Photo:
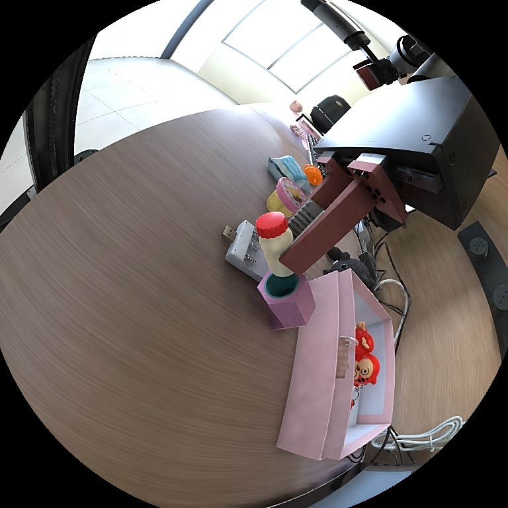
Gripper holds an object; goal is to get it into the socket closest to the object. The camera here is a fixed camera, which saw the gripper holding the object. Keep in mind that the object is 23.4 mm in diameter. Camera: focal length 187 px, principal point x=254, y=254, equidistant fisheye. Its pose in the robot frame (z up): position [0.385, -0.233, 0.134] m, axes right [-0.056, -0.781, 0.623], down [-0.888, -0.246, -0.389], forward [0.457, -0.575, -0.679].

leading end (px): x=285, y=266
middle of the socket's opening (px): x=281, y=282
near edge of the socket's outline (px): x=286, y=295
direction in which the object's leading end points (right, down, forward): [0.32, 0.69, 0.65]
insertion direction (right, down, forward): [0.40, 0.66, 0.64]
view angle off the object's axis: 43 degrees
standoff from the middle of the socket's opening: 3.9 mm
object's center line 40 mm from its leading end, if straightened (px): x=266, y=227
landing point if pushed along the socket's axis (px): x=286, y=269
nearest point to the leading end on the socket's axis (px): x=279, y=280
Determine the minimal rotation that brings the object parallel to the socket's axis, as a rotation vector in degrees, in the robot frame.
[-4, 1, 2]
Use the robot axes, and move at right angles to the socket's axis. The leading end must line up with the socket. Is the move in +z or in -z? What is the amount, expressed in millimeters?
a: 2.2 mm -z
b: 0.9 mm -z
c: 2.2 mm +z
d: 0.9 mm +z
a
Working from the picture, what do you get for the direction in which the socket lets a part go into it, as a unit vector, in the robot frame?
[-0.32, -0.84, -0.44]
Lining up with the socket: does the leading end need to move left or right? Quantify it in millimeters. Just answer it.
left, 8.2 mm
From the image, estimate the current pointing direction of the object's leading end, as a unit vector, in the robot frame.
[-0.34, -0.79, -0.51]
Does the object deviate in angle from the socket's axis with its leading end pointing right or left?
left
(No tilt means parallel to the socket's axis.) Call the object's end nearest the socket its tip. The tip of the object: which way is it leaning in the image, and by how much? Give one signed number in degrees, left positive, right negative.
5°
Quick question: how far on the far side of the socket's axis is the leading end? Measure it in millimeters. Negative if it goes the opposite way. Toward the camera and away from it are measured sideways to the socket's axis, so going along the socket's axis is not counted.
+10.0
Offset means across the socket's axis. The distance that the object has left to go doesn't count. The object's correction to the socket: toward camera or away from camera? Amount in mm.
Toward camera, 10.0 mm.
